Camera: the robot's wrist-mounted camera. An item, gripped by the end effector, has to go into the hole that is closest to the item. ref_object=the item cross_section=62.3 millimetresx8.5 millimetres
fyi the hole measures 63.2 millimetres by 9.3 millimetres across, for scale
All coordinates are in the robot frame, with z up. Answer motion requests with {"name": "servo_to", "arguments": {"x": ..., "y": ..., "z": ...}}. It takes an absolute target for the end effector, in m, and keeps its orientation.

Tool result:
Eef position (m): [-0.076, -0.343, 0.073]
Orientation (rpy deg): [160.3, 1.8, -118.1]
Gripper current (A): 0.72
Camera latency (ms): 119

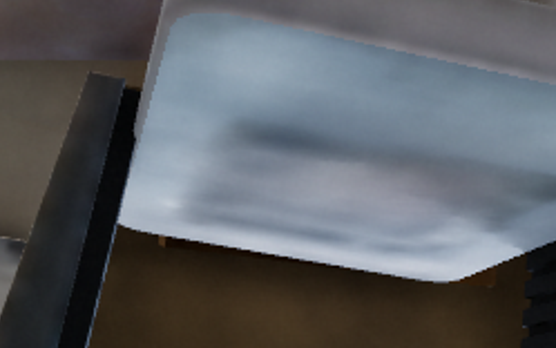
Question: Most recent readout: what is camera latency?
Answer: 119 ms
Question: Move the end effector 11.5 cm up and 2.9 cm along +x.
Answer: {"name": "servo_to", "arguments": {"x": -0.047, "y": -0.343, "z": 0.188}}
